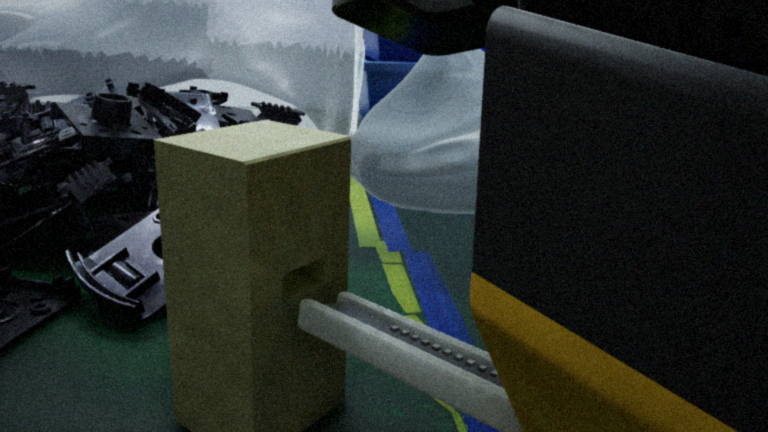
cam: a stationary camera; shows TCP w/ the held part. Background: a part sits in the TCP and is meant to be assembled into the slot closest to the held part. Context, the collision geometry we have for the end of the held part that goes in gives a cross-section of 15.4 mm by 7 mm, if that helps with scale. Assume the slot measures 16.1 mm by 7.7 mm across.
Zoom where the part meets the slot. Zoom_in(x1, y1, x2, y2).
zoom_in(220, 102, 550, 432)
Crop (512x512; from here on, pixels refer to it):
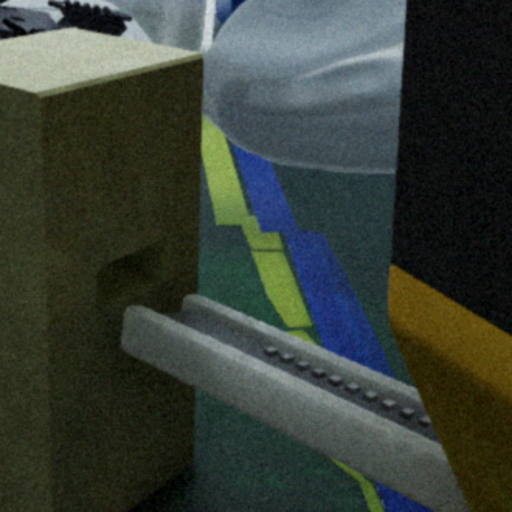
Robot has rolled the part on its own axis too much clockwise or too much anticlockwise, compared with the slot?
clockwise
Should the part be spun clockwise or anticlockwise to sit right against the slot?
anticlockwise
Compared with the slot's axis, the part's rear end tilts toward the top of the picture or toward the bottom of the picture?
Down
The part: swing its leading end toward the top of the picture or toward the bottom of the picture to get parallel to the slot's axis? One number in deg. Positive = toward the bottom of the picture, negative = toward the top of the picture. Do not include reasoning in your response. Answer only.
+3.0
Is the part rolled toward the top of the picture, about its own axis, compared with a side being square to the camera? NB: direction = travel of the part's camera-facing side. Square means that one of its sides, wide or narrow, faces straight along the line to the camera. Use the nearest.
No
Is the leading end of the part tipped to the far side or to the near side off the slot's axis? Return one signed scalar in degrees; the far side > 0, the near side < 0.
+6.5
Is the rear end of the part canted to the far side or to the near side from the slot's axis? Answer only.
Near side
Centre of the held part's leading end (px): [156, 319]
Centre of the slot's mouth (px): [133, 275]
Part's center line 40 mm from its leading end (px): [375, 422]
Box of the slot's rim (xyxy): [96, 236, 167, 316]
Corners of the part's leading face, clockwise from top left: [120, 304], [196, 290], [190, 332], [115, 350]
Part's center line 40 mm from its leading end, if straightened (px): [396, 411]
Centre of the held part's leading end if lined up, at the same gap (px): [165, 287]
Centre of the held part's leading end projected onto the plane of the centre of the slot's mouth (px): [124, 306]
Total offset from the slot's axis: 5.0 mm
